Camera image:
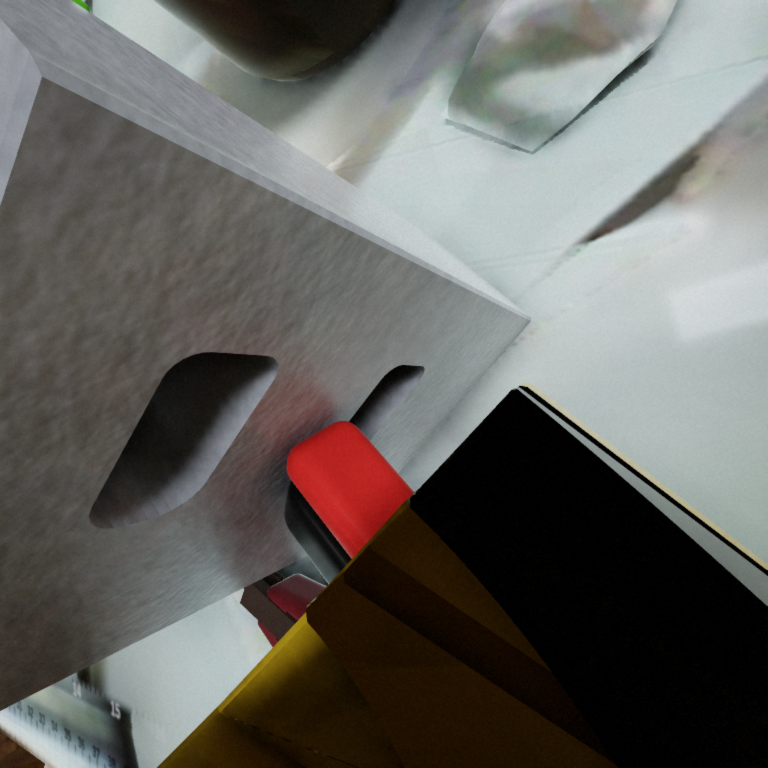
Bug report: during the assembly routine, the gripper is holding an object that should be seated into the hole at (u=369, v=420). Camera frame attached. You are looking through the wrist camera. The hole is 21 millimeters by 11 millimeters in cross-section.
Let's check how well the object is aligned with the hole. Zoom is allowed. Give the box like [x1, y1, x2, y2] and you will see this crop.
[90, 270, 550, 730]
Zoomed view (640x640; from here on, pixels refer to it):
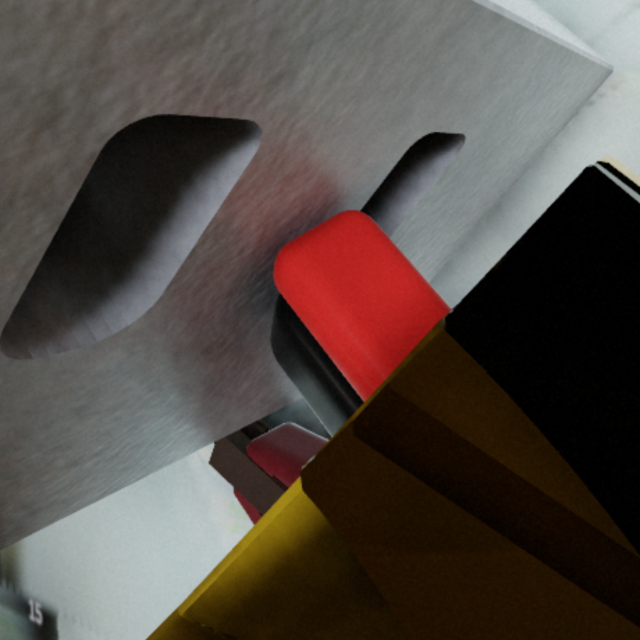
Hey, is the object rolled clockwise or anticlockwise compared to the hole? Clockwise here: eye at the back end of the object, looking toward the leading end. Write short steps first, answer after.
Across its leading end, its midline runs from (259, 297) to (341, 246)
Matched to the hole, that would run from (268, 280) to (332, 262)
So it's rolled about 32° anticlockwise
So: anticlockwise
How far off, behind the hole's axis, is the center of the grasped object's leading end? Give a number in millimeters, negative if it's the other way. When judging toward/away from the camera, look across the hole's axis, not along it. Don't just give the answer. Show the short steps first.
Leading end at (302, 271), hole at (388, 209)
Gap along the axis ≈ 0.5 mm
Pushed straight in, it lands at (299, 266)
Its miss has a component of 13.7 px toward the viewer
Scale that way ≈ 3.53 px/mm
Offset = 13.7 / 3.53 = 3.9 mm
So: -3.9
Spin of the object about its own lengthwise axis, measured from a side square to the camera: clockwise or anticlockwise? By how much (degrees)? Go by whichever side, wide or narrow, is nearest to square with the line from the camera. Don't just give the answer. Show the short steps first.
Across its leading end, its midline runs from (259, 297) to (341, 246)
Square to the camera, that would run from (261, 304) to (341, 239)
So it's rolled about 22° clockwise
So: 22° clockwise
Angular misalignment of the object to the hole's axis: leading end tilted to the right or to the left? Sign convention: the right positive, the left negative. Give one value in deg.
0
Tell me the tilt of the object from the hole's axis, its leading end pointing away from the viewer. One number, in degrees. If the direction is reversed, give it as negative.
-2
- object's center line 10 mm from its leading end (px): (368, 353)
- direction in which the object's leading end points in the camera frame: [-0.65, -0.68, 0.35]
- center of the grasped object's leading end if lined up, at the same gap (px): (391, 213)
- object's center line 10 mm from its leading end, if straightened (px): (367, 353)
